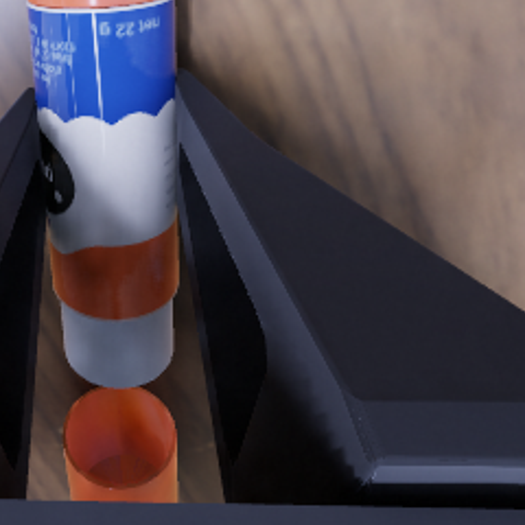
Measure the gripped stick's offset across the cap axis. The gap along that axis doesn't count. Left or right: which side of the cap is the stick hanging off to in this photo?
right
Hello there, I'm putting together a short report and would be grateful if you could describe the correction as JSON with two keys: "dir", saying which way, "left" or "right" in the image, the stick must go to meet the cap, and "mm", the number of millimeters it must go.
{"dir": "left", "mm": 1.7}
